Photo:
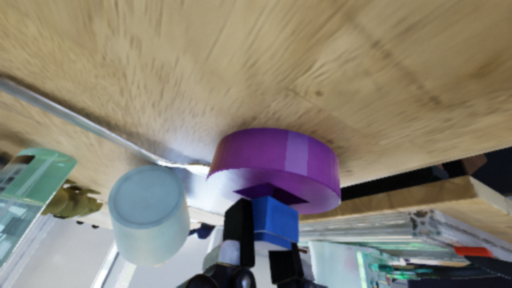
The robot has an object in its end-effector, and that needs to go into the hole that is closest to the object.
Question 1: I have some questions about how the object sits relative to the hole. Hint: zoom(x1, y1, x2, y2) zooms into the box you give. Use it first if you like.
zoom(180, 110, 340, 270)
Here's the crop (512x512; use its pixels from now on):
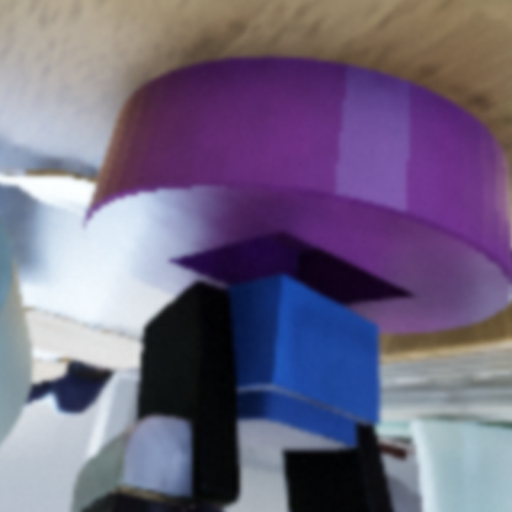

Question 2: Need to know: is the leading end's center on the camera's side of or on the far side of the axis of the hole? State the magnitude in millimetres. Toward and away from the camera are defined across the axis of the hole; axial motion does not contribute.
far side, 12 mm

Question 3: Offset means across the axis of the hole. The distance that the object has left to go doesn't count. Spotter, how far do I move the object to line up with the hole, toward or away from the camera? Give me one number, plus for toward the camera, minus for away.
+12 mm

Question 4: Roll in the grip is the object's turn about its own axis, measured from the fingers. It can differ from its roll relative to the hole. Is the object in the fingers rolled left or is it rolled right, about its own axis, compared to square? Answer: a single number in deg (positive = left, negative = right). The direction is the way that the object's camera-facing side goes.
-9

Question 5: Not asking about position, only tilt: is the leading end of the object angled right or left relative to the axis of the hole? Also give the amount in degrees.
left, 3 degrees

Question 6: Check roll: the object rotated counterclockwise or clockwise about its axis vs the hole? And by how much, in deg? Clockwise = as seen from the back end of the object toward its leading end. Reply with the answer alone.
clockwise, 6 degrees

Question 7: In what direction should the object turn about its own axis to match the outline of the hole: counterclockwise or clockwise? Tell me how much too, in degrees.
counterclockwise, 6 degrees

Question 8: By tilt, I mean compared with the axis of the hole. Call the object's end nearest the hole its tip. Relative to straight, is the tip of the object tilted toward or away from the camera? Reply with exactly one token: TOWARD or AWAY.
AWAY

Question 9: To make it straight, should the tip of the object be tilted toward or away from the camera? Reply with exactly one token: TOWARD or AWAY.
TOWARD

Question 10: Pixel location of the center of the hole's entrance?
(287, 277)

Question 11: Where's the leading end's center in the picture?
(274, 312)

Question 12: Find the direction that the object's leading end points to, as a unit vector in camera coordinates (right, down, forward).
[0.12, -0.80, 0.59]

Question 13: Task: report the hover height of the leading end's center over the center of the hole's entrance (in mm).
4 mm

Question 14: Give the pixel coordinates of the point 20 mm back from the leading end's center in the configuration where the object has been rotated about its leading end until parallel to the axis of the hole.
(259, 414)

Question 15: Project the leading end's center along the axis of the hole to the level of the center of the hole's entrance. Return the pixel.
(277, 292)
